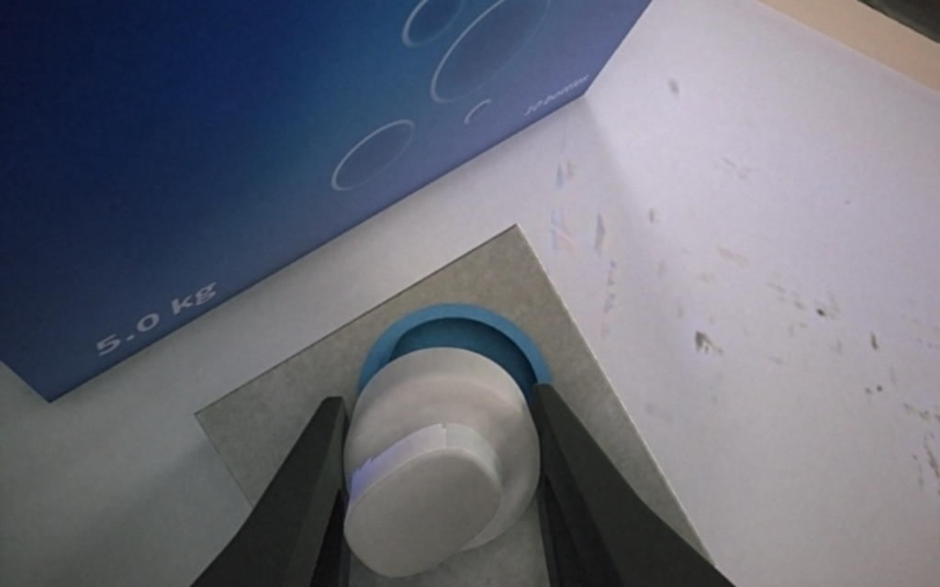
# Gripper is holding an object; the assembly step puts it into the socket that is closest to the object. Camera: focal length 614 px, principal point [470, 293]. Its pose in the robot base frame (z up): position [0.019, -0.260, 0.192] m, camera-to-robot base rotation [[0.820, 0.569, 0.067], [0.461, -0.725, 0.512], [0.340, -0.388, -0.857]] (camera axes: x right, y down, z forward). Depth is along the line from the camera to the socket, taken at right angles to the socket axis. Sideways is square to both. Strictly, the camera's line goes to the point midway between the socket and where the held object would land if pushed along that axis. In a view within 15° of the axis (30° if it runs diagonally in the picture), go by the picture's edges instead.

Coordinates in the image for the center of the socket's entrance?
[454, 401]
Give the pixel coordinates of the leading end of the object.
[441, 430]
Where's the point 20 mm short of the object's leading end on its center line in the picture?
[444, 489]
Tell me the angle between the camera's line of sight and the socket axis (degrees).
18°
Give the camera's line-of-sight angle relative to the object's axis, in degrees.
27°
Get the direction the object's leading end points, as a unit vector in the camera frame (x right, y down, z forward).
[-0.06, -0.24, 0.97]
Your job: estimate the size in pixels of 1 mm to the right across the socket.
4.8
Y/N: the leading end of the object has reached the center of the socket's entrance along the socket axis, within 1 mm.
no
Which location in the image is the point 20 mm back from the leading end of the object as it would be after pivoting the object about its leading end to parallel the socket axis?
[424, 473]
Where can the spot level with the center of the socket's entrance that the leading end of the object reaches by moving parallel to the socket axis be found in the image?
[450, 410]
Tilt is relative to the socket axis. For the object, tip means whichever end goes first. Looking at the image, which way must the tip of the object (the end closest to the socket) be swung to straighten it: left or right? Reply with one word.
right
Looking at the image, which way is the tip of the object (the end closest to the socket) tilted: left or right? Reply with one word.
left
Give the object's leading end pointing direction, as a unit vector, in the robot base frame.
[-0.12, 0.64, -0.76]
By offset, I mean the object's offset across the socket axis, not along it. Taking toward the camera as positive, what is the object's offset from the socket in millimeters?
-2.1 mm
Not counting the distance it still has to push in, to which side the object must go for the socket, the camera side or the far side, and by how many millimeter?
To the camera side, 2.1 mm.
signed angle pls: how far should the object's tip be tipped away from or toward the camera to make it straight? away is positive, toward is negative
+4°
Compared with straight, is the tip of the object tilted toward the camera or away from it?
The tip is tilted 4° toward the camera.
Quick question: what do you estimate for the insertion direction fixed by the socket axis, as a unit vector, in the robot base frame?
[0.08, 0.63, -0.77]
